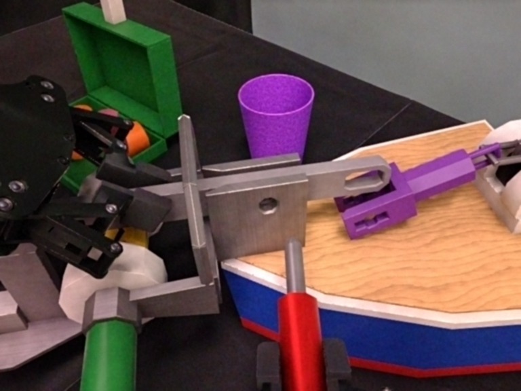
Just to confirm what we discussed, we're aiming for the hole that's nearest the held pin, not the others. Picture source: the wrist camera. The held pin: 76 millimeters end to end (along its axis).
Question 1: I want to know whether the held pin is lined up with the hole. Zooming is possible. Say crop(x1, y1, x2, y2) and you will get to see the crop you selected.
crop(210, 170, 350, 310)
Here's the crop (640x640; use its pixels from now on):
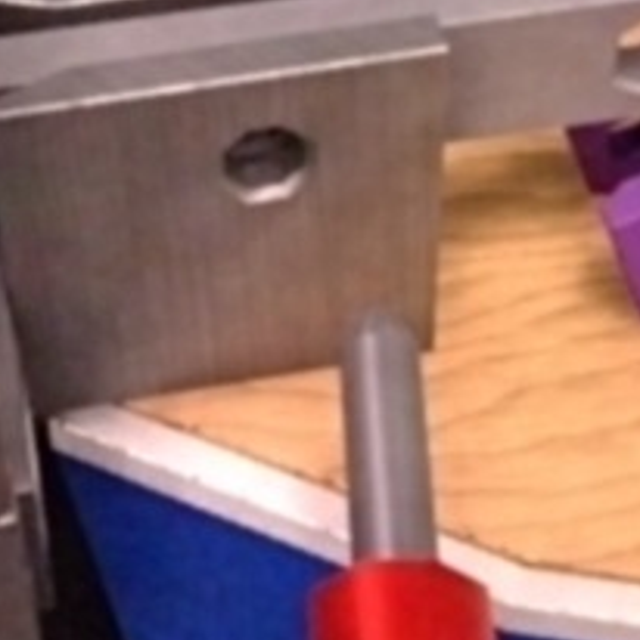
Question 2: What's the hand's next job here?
Swing the held pin's back end 9.1 degrees right, pivoting on its leading end. Move the held pin 6.8 mm left and 2.6 mm towards the camera. Then slide it straight in.
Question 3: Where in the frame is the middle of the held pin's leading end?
[376, 318]
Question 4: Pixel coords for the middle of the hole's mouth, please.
[267, 163]
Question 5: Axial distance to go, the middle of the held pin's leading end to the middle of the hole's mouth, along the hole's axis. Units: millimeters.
22.7 mm
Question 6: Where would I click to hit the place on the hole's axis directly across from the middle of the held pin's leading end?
[307, 320]
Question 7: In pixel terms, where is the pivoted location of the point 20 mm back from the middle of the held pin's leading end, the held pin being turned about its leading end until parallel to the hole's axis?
[422, 477]
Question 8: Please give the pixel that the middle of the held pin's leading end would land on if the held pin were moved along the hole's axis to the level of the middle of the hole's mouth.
[331, 163]
